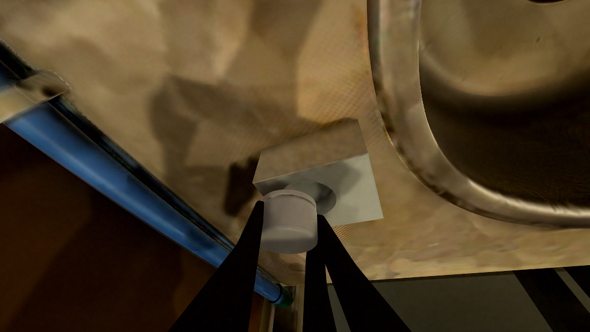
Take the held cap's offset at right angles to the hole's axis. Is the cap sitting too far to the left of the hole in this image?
Yes
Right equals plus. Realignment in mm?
10.9 mm
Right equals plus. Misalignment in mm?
-10.9 mm
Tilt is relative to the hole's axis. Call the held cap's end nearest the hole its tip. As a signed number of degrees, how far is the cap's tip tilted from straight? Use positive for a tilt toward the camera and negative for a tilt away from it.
+5°
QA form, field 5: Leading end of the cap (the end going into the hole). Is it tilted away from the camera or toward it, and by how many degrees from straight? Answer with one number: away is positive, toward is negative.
-5°
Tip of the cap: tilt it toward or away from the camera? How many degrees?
Away, 5°
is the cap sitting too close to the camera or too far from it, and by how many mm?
too close to the camera, 8.0 mm
